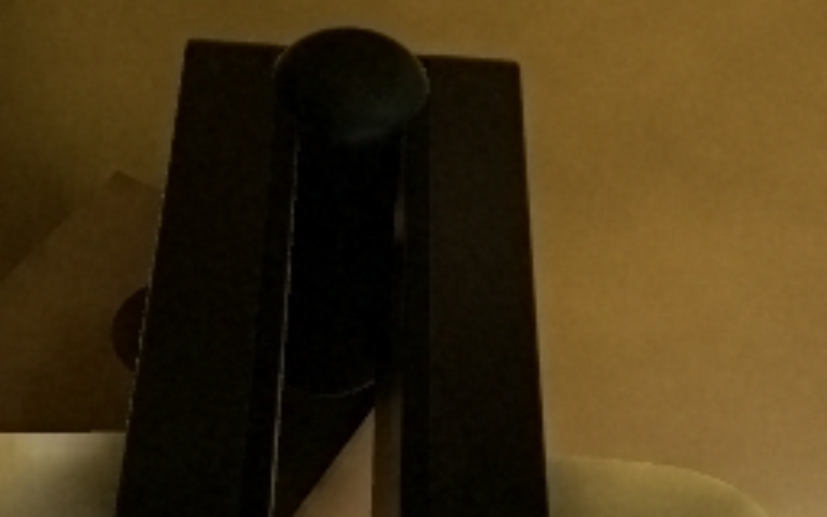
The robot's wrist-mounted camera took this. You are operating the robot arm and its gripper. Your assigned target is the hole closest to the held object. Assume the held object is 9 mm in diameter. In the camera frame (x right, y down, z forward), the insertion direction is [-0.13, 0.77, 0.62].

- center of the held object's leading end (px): [324, 352]
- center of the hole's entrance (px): [189, 331]
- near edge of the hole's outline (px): [183, 389]
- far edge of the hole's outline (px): [194, 276]
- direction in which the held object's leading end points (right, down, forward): [-0.13, 0.75, 0.65]
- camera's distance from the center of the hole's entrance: 12.6 cm
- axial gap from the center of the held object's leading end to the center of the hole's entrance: 1.3 mm
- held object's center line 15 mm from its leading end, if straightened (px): [341, 179]
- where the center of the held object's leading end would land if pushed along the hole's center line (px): [323, 367]
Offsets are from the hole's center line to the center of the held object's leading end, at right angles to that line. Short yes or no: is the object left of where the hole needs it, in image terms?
No
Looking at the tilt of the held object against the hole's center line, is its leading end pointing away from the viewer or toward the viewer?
away
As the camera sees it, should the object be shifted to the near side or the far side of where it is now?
the far side
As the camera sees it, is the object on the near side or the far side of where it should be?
the near side
